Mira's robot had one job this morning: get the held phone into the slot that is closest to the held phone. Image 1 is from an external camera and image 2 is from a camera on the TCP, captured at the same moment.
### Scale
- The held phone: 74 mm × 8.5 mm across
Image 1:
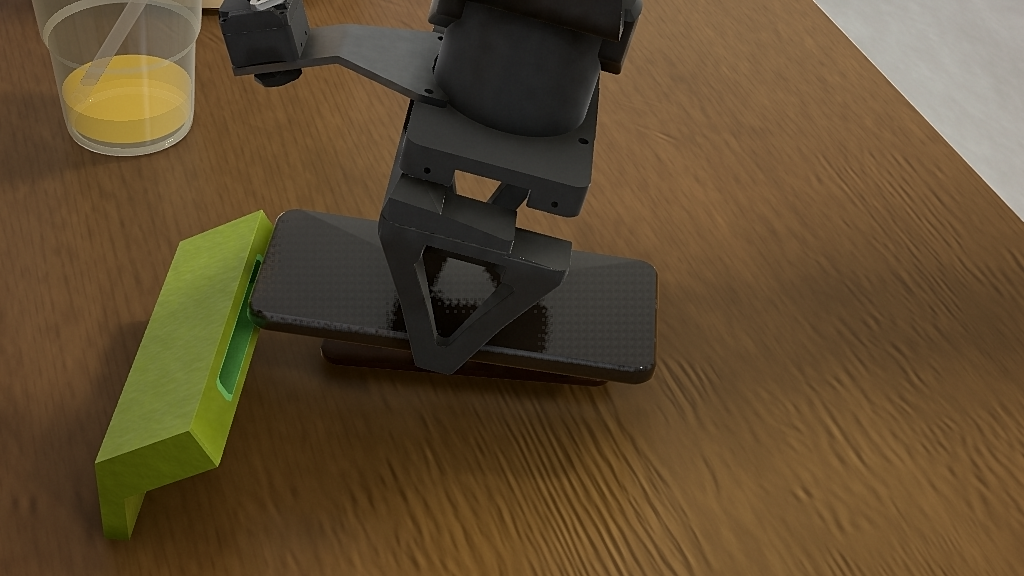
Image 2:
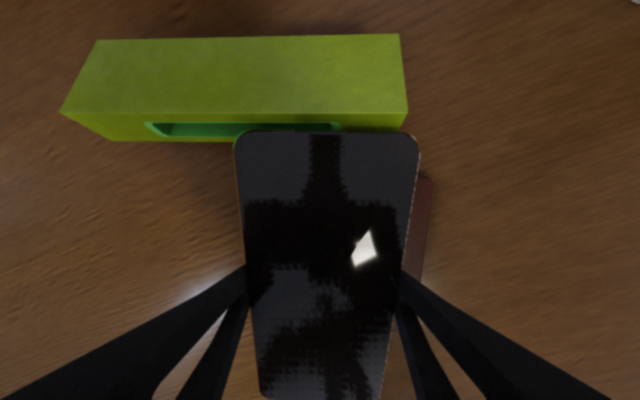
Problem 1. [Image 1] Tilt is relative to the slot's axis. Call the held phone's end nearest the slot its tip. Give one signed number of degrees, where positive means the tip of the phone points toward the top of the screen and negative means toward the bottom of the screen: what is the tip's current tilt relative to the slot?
29.1
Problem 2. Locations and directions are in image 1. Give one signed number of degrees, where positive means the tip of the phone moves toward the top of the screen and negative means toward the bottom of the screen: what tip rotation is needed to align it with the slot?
-29.1
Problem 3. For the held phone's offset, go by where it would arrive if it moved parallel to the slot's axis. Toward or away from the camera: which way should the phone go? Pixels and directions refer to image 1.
Toward the camera
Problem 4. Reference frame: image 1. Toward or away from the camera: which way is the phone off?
Away from the camera
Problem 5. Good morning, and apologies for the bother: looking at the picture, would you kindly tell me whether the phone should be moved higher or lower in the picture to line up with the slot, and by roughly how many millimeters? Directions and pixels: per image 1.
Lower, by 19.2 mm
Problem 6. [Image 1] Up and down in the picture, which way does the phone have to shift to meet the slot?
Down
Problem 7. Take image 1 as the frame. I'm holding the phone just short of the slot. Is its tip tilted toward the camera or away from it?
Toward the camera.
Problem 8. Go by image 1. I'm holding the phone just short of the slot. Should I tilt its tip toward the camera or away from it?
Away from the camera.
